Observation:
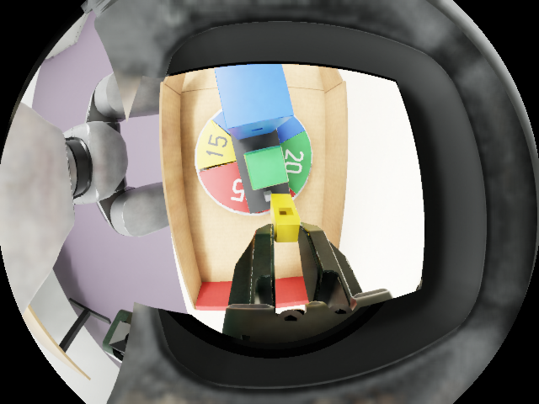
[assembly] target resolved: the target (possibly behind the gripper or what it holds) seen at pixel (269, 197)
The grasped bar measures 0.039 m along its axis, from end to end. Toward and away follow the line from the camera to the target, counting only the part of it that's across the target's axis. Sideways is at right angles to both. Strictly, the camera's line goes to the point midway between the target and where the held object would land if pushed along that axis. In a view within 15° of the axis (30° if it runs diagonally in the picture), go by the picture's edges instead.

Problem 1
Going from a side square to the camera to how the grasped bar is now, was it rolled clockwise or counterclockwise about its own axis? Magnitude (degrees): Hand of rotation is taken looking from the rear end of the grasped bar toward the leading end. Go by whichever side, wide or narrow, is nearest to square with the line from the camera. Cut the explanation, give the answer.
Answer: Clockwise, 16 degrees
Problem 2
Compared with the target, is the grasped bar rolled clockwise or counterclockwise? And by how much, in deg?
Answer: Clockwise, 14 degrees
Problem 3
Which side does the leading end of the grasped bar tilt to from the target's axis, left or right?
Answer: Right
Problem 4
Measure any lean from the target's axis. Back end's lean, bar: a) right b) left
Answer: b
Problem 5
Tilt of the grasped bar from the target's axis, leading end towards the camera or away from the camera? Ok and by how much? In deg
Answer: Towards, 8 degrees
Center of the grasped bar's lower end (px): (280, 202)
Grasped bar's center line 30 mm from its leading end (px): (285, 225)
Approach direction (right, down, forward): [-0.11, -0.27, 0.96]
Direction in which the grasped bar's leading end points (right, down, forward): [-0.06, -0.43, 0.90]
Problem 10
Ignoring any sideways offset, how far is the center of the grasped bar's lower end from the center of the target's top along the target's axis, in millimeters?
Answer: Can't tell exactly at this size: about 18 to 34 mm. A closer look would help.
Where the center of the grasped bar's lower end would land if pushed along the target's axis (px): (275, 195)
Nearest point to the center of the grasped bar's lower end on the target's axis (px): (272, 205)
